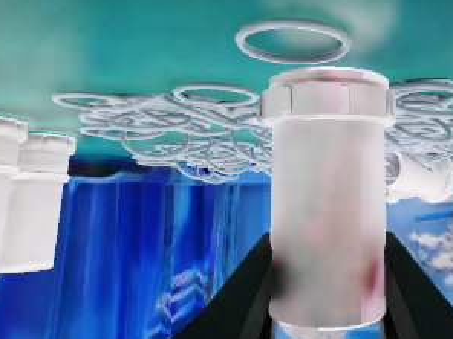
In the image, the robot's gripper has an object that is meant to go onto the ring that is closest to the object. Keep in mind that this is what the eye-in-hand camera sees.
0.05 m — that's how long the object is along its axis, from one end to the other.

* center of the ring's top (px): [293, 47]
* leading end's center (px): [329, 79]
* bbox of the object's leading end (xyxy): [269, 66, 388, 89]
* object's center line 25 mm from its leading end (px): [328, 191]
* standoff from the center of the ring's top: 4.6 mm
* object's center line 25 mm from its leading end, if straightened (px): [327, 191]
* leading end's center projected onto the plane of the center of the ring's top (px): [329, 60]
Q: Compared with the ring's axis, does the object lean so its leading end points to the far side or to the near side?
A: near side
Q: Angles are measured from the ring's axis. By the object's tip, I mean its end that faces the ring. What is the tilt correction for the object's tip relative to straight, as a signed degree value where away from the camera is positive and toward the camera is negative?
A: +4°
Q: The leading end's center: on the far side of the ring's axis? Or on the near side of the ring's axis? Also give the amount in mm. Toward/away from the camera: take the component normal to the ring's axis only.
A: 8.0 mm to the far side
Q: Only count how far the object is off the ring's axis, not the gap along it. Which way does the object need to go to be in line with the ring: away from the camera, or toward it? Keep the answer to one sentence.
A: It needs to go toward the camera.
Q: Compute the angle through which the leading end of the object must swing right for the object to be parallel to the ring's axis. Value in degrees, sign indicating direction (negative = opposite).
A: 0
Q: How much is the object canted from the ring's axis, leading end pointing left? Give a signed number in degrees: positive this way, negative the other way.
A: 0
